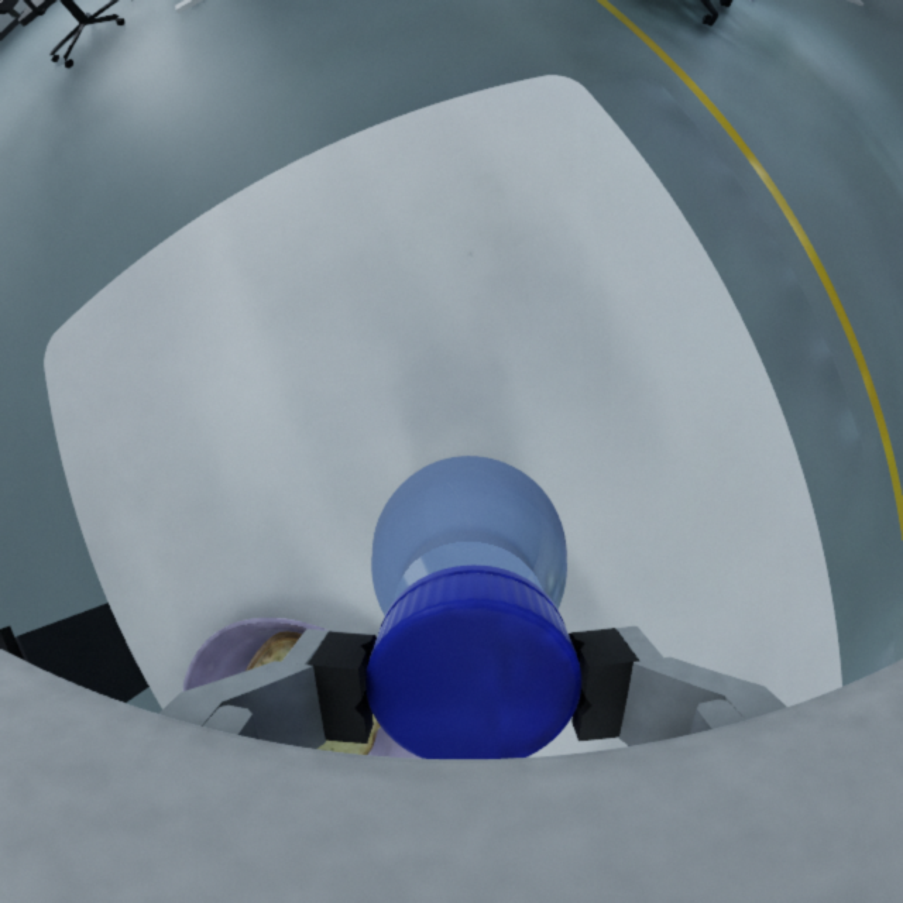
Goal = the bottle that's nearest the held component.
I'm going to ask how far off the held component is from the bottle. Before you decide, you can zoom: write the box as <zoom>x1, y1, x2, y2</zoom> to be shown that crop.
<zoom>380, 460, 700, 780</zoom>
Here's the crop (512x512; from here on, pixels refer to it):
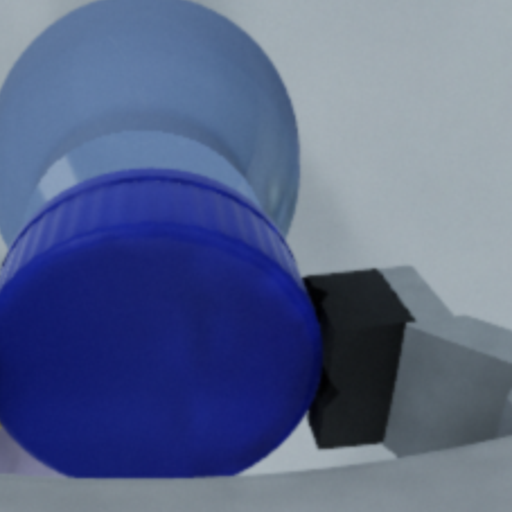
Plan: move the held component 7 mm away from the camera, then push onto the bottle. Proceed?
No. That move goes the wrong way. Swing the held component's back end 5° toward the camera, pivoting on its leading end. Shift the held component 7 mm toward the camera. Then push it straight on.
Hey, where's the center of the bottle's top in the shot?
(146, 249)
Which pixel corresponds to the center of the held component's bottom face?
(148, 305)
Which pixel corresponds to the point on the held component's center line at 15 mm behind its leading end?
(149, 366)
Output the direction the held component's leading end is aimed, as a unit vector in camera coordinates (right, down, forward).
[0.04, -0.06, 1.00]
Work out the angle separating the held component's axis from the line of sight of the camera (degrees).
29°
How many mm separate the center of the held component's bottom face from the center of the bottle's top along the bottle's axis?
4 mm
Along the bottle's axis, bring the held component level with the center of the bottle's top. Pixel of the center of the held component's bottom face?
(148, 292)
